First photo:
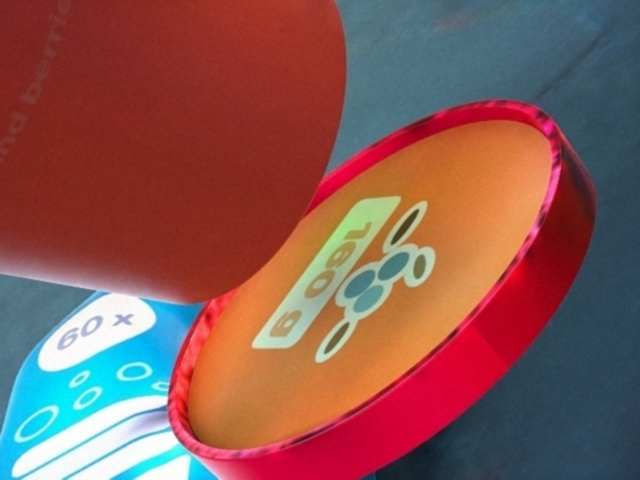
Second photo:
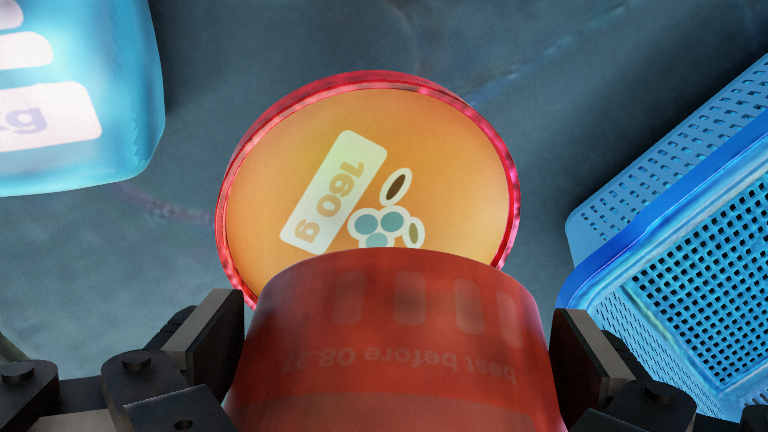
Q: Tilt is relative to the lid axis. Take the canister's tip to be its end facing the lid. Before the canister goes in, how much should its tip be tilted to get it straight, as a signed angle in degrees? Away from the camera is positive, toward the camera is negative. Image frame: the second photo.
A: +22.8°

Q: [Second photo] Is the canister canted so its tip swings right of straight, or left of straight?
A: Right
